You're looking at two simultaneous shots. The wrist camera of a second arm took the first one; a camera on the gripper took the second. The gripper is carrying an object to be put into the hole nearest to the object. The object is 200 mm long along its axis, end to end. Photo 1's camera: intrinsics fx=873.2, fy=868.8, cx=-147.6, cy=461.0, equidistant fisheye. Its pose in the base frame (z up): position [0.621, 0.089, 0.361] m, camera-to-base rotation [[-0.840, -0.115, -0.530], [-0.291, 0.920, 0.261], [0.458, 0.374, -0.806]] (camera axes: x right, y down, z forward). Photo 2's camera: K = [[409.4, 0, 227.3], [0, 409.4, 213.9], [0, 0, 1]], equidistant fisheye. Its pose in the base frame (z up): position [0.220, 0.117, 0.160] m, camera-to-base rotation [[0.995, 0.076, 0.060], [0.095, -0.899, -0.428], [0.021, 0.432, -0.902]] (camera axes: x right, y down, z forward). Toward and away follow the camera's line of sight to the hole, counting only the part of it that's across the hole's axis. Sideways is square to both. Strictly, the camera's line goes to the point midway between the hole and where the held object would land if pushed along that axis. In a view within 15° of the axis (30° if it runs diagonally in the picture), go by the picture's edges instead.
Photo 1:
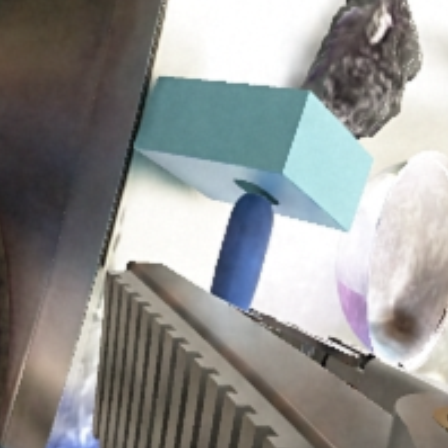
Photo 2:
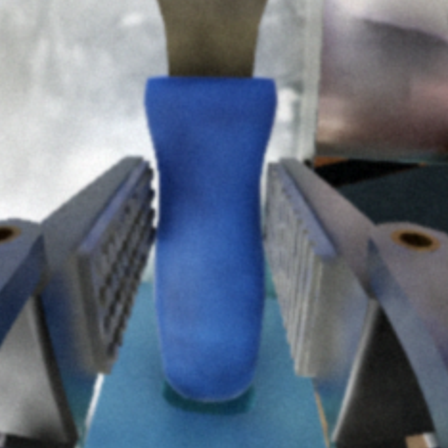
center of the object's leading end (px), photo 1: (258, 195)
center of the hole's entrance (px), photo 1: (257, 192)
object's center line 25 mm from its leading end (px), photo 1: (247, 238)
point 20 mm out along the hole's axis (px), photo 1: (245, 224)
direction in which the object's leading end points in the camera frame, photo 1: [0.23, -0.93, -0.29]
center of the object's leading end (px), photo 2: (210, 393)
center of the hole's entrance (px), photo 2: (209, 391)
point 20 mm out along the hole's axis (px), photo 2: (217, 354)
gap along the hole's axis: 2 mm
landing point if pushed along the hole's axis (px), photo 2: (209, 395)
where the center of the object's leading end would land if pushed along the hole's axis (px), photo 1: (259, 192)
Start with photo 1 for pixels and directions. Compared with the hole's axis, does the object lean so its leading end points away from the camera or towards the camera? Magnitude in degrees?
6 degrees towards
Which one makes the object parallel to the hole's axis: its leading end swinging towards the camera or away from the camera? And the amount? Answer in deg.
6 degrees away
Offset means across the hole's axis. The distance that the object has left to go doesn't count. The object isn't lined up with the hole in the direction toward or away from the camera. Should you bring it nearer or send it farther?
Farther
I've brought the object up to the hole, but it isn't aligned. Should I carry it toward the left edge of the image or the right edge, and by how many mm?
The left edge, 1 mm
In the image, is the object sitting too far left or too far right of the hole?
Right
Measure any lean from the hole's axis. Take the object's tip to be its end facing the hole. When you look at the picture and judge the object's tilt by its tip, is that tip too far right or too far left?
The tip is too far left.
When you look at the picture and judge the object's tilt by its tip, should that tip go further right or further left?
The tip should go further right.
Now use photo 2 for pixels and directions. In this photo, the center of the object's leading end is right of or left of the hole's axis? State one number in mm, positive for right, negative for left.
0
